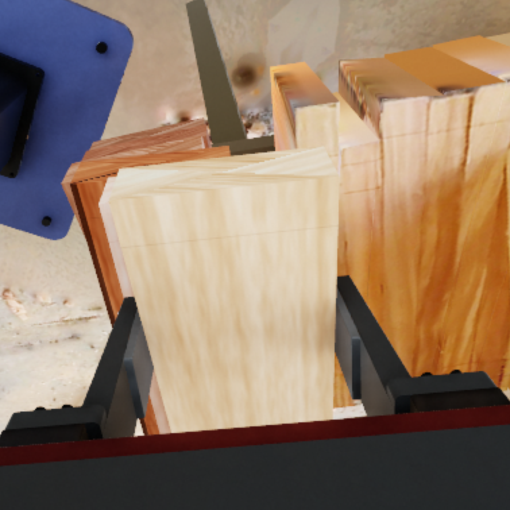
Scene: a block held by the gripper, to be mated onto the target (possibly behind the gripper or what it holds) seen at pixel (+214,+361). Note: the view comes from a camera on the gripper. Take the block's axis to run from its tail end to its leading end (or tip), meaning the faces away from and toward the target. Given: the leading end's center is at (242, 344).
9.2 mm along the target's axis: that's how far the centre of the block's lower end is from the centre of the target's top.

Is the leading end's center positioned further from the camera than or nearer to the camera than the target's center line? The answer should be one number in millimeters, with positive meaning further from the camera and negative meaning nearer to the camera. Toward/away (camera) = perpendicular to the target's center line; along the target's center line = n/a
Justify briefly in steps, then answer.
Leading end at (242, 344), target at (214, 361)
Gap along the axis ≈ 9.2 mm
Pushed straight on, it lands at (241, 329)
Its miss has a component of 29.7 px nearer to the camera
Scale that way ≈ 1.41 px/mm
Offset = 29.7 / 1.41 = 21.1 mm
So: -21.1
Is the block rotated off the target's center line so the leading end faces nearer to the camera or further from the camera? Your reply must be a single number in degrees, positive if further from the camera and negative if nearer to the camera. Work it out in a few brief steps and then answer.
If it were straight, the block would be seen about 49° from end-on
It's seen about 50° from end-on
Its tail end leans 50 - 49 = 1° further from the camera, so its leading end points nearer to the camera
So: -1
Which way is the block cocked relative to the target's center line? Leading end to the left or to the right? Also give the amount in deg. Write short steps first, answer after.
Leading end at (242, 344)
20 mm back along its center line: (246, 382)
If it were straight, that would be at (246, 381)
The difference has a component of 0.7 px to the left
At about 2.33 px/mm, that's 0.7 / 2.33 = 0.3 mm
Its tail end leans asin(0.3 / 20) = 1° that way, so its leading end points to the right
So: right, 1 degree
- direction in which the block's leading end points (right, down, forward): [-0.01, -0.50, 0.87]
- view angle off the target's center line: 50 degrees
